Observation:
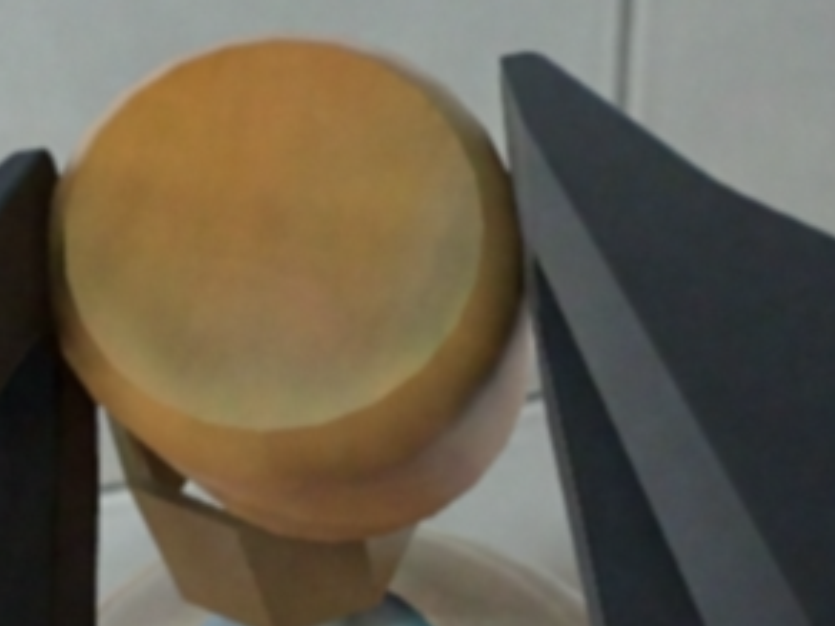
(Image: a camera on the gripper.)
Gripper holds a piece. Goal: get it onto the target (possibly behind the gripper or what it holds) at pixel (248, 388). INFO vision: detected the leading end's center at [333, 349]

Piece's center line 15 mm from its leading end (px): [314, 290]
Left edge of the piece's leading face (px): [143, 398]
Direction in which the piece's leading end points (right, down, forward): [0.08, 0.41, 0.91]
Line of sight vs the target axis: 34°
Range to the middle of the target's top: 13.0 cm
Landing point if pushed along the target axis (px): [342, 396]
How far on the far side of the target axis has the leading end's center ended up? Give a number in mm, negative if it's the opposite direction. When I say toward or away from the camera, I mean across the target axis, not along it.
-3.3
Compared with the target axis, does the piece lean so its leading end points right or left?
Right
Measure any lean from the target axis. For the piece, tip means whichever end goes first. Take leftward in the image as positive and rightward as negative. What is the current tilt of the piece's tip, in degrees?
-3°
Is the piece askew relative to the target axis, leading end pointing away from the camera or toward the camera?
Away
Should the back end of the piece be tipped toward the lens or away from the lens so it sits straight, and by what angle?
Away from the lens, 16°
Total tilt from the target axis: 17°
